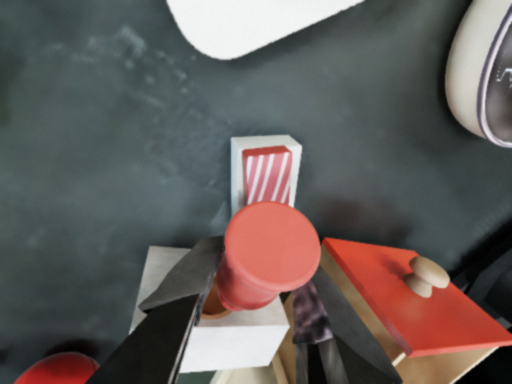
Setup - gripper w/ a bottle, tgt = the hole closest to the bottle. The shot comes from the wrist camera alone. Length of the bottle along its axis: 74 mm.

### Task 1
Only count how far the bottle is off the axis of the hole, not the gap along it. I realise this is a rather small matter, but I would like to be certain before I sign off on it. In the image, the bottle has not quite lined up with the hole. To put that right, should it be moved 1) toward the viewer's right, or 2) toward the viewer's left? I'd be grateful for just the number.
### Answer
2
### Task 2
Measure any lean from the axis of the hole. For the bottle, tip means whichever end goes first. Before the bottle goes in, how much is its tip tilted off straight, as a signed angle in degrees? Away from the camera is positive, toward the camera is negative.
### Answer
+28°
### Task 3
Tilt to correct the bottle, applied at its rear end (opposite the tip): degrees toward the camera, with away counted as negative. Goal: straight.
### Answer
-28°
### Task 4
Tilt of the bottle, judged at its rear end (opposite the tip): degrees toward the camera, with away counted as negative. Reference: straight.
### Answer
28°
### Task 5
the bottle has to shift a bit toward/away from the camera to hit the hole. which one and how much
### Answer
away, 6.3 mm
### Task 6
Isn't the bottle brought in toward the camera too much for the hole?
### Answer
Yes
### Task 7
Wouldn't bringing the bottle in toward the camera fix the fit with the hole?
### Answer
No
